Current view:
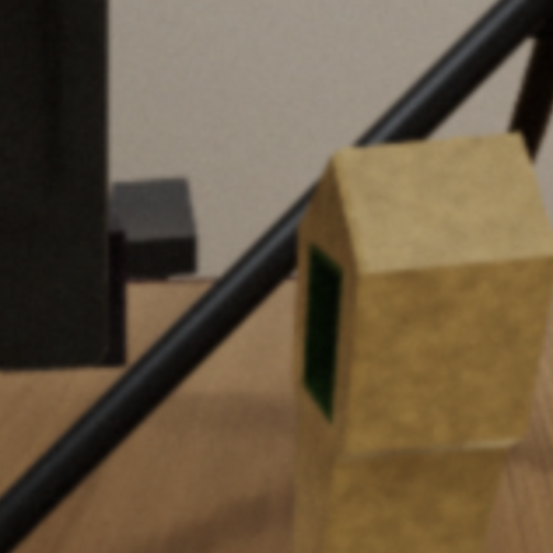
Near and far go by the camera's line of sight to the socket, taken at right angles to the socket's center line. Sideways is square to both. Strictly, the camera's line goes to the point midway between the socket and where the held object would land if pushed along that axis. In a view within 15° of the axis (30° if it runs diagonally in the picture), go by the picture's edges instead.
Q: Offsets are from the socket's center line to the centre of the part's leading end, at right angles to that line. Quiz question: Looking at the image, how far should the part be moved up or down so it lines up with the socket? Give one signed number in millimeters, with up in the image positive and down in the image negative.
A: -5.0 mm
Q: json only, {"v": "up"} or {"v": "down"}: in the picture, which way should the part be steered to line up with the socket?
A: {"v": "down"}
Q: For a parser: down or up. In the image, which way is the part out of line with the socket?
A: up
